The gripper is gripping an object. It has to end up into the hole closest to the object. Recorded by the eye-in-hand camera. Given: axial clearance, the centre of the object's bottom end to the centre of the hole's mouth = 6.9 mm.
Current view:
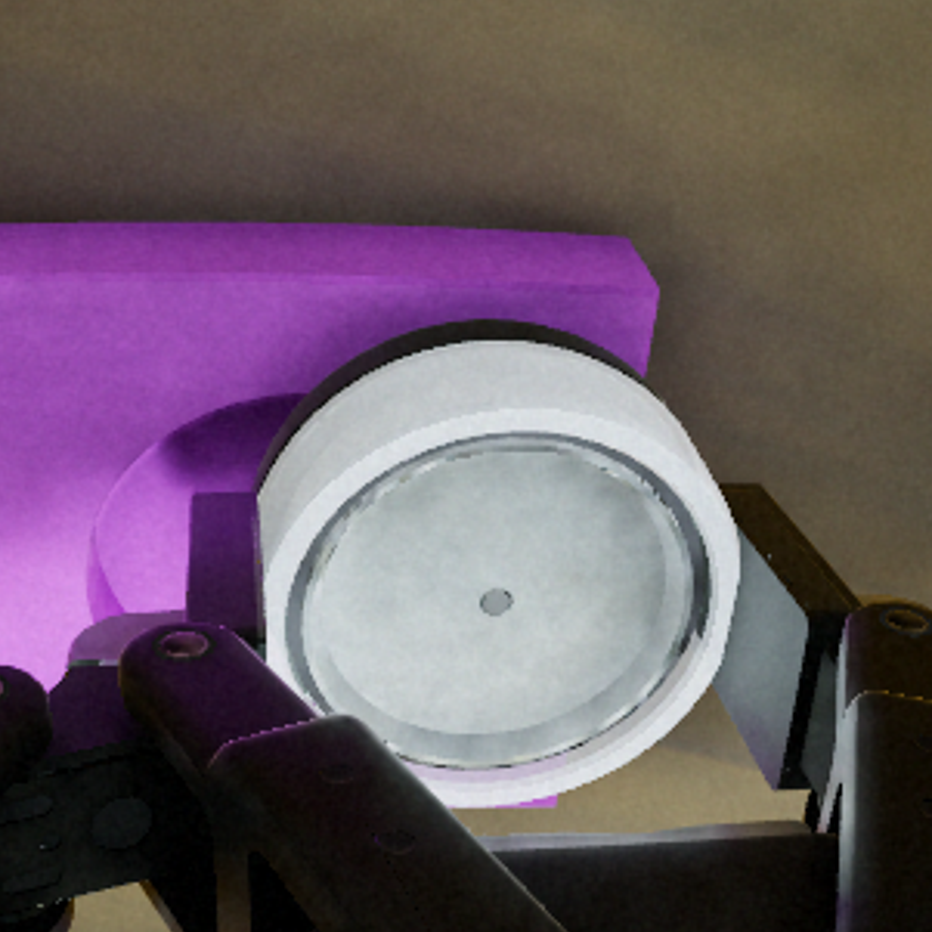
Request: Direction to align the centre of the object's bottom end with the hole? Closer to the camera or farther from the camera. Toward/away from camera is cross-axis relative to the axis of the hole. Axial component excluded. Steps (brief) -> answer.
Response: Leading end at (472, 521), hole at (305, 587)
Gap along the axis ≈ 6.9 mm
Pushed straight in, it lands at (465, 492)
Its miss has a component of 71.6 px closer to the camera
Scale that way ≈ 6.05 px/mm
Offset = 71.6 / 6.05 = 11.8 mm
Answer: farther
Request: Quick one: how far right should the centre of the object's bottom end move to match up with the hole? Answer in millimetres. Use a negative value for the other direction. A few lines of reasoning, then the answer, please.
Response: Leading end at (472, 521), hole at (305, 587)
Gap along the axis ≈ 6.9 mm
Pushed straight in, it lands at (465, 492)
Its miss has a component of 172.3 px right
Scale that way ≈ 7.37 px/mm
Offset = 172.3 / 7.37 = 23.4 mm
Answer: -23.4
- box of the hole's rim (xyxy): [85, 393, 523, 747]
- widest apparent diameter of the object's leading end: 445 px
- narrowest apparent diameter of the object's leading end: 373 px
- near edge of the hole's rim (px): (268, 395)
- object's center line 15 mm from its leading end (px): (492, 588)
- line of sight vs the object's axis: 34 deg
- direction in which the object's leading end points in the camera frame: [-0.01, -0.62, 0.79]
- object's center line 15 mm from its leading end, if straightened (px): (489, 590)
